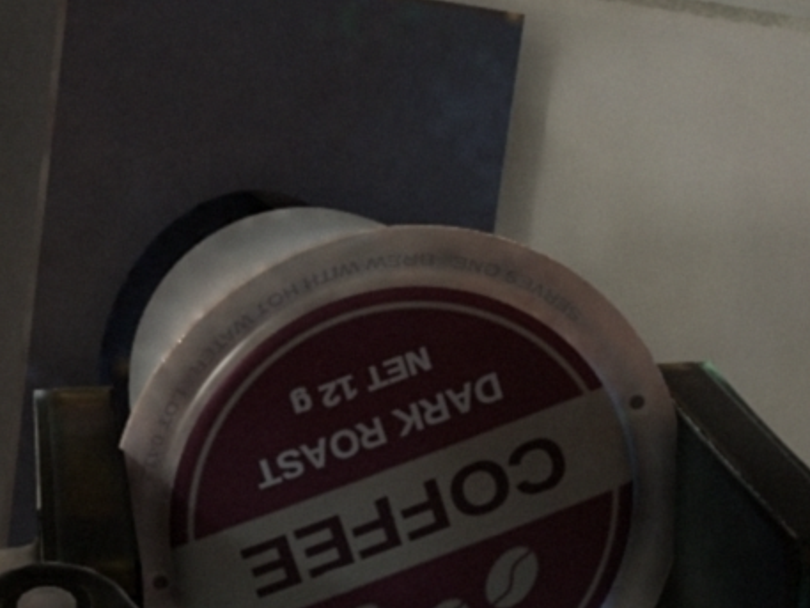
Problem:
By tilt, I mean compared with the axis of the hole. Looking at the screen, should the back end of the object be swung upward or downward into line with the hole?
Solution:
upward

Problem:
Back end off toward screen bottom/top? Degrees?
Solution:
Toward screen bottom, 12°

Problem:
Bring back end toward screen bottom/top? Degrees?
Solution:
Toward screen top, 12°

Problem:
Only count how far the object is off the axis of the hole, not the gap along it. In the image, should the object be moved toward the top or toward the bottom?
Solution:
Bottom

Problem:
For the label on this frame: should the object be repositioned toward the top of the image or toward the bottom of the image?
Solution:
Bottom

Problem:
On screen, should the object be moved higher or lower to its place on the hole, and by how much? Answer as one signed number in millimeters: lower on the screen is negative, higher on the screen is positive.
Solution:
-0.9 mm

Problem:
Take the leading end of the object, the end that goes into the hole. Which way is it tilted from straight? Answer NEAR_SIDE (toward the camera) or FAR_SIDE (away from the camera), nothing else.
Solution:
FAR_SIDE
